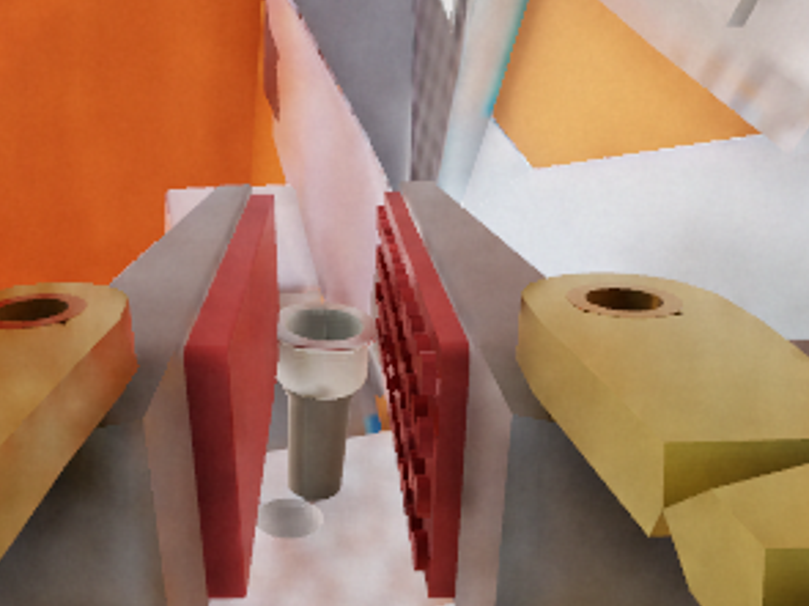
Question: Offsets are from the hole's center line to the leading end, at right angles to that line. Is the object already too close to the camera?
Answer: No
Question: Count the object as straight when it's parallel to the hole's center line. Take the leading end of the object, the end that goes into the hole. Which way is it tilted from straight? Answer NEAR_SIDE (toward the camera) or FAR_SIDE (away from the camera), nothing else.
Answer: FAR_SIDE
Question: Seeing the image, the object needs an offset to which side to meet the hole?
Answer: The left
